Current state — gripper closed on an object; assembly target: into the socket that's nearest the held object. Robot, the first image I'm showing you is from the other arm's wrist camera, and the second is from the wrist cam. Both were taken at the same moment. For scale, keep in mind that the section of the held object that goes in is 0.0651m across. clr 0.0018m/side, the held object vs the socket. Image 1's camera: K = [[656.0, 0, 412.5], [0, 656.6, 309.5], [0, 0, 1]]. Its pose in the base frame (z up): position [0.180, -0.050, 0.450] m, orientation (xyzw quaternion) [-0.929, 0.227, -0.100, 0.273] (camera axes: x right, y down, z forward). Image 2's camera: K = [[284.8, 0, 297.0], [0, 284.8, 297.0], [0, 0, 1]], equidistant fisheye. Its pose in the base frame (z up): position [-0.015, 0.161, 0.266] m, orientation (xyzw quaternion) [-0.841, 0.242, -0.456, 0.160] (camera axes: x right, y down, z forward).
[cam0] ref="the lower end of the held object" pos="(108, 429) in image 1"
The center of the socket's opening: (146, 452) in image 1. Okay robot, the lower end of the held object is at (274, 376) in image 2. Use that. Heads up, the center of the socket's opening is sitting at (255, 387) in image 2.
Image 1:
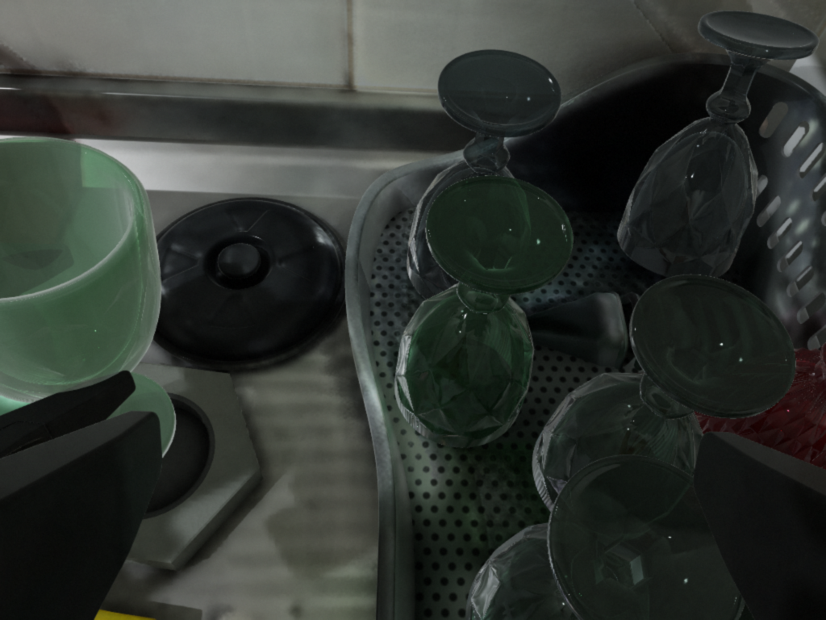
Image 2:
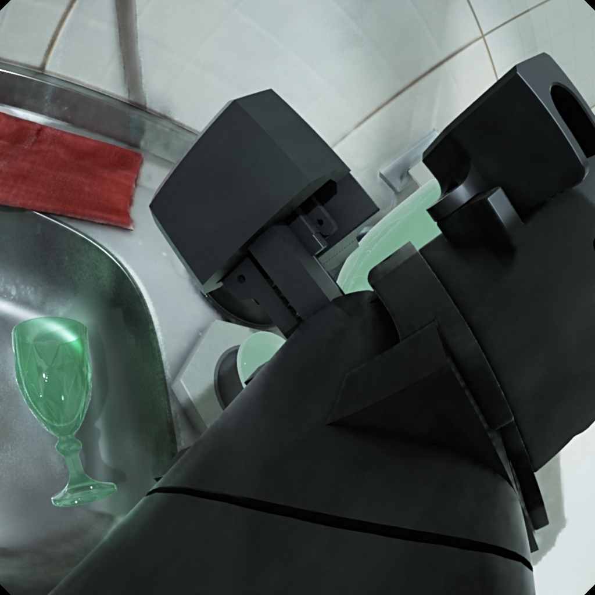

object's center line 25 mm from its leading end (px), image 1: (98, 405)
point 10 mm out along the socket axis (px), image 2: (262, 384)
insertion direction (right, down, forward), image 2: [-0.69, 0.49, 0.53]
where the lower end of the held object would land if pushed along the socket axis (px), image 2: (246, 389)
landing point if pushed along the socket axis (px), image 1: (128, 454)

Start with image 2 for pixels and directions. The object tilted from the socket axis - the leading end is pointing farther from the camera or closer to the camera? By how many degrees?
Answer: 6 degrees closer

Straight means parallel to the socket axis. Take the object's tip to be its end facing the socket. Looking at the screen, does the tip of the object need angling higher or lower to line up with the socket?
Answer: Higher

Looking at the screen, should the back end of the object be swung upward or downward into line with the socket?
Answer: downward

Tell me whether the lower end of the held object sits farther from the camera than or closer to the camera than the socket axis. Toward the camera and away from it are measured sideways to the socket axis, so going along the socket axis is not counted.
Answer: closer

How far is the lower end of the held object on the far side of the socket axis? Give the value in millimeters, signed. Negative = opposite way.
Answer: -9
